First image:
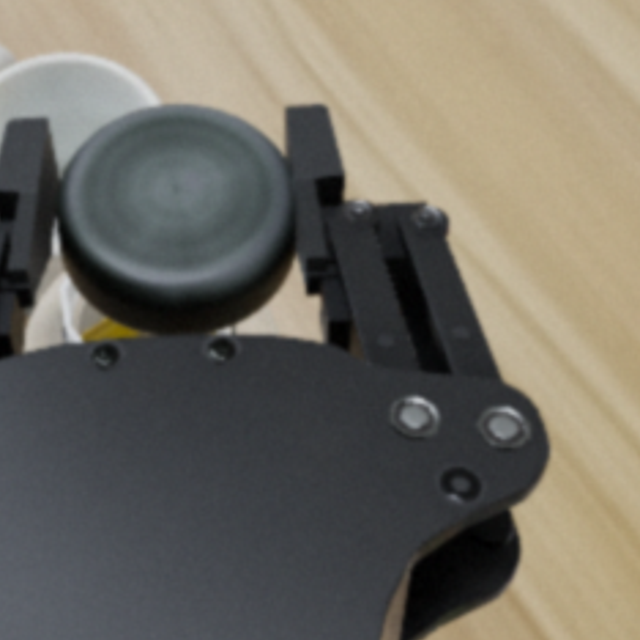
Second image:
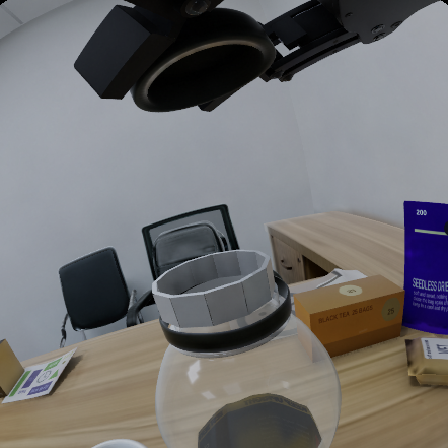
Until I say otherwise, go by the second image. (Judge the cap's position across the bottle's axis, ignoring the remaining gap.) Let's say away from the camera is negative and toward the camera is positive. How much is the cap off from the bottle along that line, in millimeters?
-4 mm
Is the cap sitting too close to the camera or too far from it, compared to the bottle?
Too far
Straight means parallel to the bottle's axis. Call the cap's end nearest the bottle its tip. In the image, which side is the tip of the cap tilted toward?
Right
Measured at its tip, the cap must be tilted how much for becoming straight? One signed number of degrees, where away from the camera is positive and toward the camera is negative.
+5°
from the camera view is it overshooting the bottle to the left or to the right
to the right
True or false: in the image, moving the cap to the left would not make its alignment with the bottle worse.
True
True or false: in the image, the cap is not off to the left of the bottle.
True
